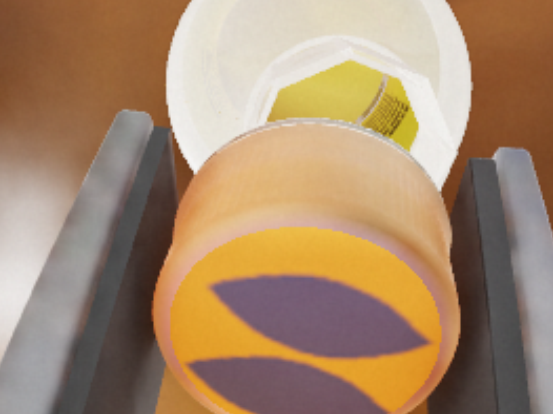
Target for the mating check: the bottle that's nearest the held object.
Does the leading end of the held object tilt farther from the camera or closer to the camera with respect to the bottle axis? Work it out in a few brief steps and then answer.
Leading end at (312, 243)
10 mm back along its center line: (308, 288)
If it were straight, that would be at (318, 277)
The difference has a component of 8.6 px farther from the camera
At about 7.96 px/mm, that's 8.6 / 7.96 = 1.1 mm
Its back end leans asin(1.1 / 10) = 6° that way, so its leading end points closer to the camera
Final answer: Closer

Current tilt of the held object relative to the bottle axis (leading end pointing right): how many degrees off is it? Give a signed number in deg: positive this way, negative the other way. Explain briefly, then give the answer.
Leading end at (312, 243)
10 mm back along its center line: (308, 288)
If it were straight, that would be at (318, 277)
The difference has a component of 11.9 px left
At about 9.01 px/mm, that's 11.9 / 9.01 = 1.3 mm
Its back end leans asin(1.3 / 10) = 7° that way, so its leading end points right
Final answer: 7

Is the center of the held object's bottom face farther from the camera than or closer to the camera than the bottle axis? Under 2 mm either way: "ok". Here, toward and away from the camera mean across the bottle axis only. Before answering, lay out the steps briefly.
Leading end at (312, 243), bottle at (350, 157)
Gap along the axis ≈ 5.7 mm
Pushed straight on, it lands at (310, 226)
Its miss has a component of 56.8 px farther from the camera
Scale that way ≈ 7.17 px/mm
Offset = 56.8 / 7.17 = 7.9 mm
Final answer: Farther

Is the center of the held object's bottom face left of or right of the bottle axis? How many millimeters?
7.3 mm left
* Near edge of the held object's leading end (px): (276, 119)
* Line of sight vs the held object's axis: 31°
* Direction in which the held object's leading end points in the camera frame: [0.04, -0.24, 0.97]
